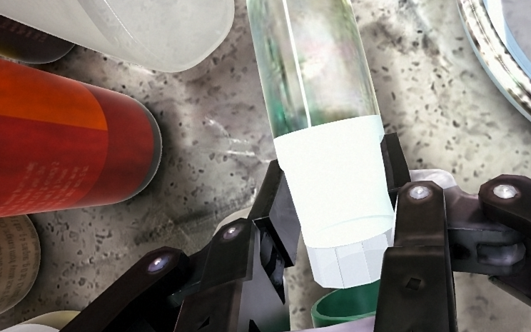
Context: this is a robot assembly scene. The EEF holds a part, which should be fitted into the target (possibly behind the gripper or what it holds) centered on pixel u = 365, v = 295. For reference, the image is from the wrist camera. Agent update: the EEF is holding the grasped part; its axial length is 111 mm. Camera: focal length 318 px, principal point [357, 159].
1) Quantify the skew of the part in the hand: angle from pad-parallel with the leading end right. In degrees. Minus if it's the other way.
0

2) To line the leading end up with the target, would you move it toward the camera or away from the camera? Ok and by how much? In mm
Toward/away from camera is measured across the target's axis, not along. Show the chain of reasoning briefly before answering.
Leading end at [359, 265], target at [365, 295]
Gap along the axis ≈ 10.4 mm
Pushed straight in, it lands at [366, 292]
Its miss has a component of 2.7 px away from the camera
Scale that way ≈ 0.79 px/mm
Offset = 2.7 / 0.79 = 3.4 mm
Final answer: toward, 3.4 mm

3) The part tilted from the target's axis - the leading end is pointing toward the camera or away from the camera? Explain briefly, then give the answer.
If it were straight, the part would be seen about 78° from end-on
It's seen about 70° from end-on
Its rear end leans 78 - 70 = 8° toward the camera, so its leading end points away from the camera
Final answer: away

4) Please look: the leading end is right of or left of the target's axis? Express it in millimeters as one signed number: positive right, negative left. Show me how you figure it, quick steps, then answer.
Leading end at [359, 265], target at [365, 295]
Gap along the axis ≈ 10.4 mm
Pushed straight in, it lands at [366, 292]
Its miss has a component of 1.2 px right
Scale that way ≈ 2.61 px/mm
Offset = 1.2 / 2.61 = 0.5 mm
Final answer: 0.5

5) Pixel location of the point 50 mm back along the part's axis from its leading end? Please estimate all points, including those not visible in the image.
[330, 141]

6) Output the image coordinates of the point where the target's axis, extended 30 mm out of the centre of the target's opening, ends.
[347, 217]

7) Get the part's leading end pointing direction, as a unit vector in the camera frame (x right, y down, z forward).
[0.23, 0.97, 0.04]
